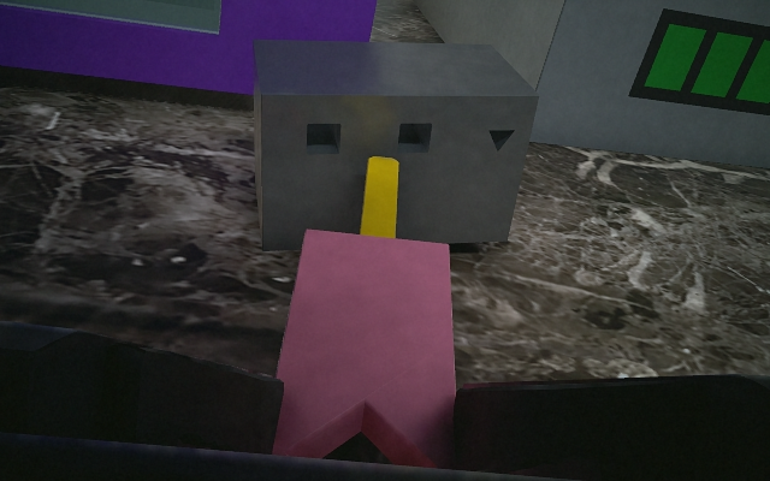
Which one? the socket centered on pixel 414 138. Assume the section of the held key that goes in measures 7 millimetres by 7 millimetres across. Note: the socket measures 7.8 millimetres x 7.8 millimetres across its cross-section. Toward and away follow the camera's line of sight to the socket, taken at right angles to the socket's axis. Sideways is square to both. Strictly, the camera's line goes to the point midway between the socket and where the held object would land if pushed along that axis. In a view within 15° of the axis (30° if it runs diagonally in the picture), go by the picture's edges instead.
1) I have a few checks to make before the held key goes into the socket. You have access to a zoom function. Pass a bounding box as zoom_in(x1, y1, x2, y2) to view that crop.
zoom_in(290, 80, 490, 280)
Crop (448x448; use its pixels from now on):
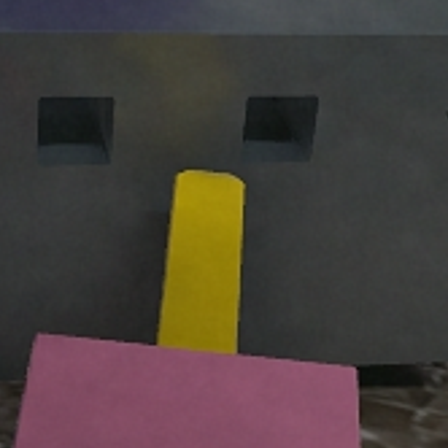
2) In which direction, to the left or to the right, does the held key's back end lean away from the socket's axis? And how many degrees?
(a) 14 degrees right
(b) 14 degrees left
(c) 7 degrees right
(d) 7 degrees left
b
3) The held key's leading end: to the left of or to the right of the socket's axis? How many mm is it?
left, 9 mm
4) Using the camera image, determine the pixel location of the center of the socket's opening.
[279, 129]
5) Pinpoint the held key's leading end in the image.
[207, 190]
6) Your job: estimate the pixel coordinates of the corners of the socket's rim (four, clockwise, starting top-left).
[247, 96], [319, 95], [310, 162], [240, 163]
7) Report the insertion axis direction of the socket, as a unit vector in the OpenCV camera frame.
[-0.20, -0.56, 0.81]
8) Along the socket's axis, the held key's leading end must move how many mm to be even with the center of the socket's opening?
6 mm
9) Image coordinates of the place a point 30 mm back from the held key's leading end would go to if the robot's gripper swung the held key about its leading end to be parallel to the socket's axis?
[274, 350]
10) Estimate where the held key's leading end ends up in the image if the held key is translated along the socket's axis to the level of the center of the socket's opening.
[196, 164]
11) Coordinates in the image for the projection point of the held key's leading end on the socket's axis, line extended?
[292, 155]
